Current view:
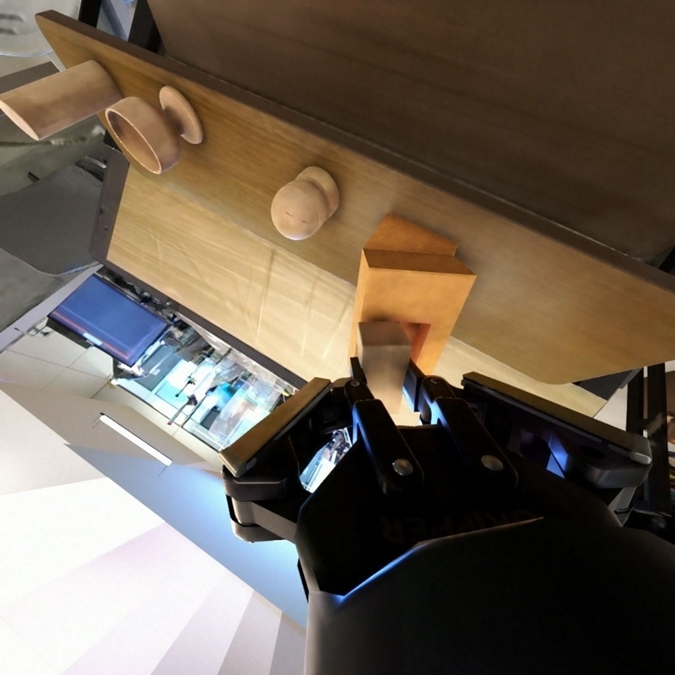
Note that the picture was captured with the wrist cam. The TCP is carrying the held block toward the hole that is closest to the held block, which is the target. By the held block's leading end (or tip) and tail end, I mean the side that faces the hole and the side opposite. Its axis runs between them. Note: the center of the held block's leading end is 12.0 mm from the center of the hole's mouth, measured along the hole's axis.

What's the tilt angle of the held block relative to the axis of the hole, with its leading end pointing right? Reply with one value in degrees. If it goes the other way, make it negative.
-2.2
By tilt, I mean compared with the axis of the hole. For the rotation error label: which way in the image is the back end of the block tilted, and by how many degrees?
Right, 2.2°
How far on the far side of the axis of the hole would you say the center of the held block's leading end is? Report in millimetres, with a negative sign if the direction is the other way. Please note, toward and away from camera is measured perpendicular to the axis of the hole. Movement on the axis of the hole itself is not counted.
-16.3
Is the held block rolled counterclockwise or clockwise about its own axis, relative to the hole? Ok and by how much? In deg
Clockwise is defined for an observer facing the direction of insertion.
Counterclockwise, 5.0 degrees
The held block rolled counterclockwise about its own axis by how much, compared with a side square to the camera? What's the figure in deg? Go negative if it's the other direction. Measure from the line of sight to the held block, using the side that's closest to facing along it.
-16.2
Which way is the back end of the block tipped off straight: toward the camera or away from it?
The back end is tipped toward the camera.
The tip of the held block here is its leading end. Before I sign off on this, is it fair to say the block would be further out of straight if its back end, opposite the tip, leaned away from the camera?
No
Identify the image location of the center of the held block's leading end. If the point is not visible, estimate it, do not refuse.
x=375, y=356
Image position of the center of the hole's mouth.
x=398, y=355
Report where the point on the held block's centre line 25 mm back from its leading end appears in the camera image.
x=381, y=380
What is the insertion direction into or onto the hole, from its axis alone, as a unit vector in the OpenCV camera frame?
[-0.01, -0.61, 0.79]
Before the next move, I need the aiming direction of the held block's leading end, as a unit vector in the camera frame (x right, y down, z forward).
[-0.03, -0.54, 0.84]
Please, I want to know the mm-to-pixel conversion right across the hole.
1.3
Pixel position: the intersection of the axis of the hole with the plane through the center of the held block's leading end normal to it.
x=401, y=366
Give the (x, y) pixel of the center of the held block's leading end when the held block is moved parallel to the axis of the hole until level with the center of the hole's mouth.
x=373, y=346
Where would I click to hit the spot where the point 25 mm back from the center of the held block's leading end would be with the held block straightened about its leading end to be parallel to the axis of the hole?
x=380, y=382
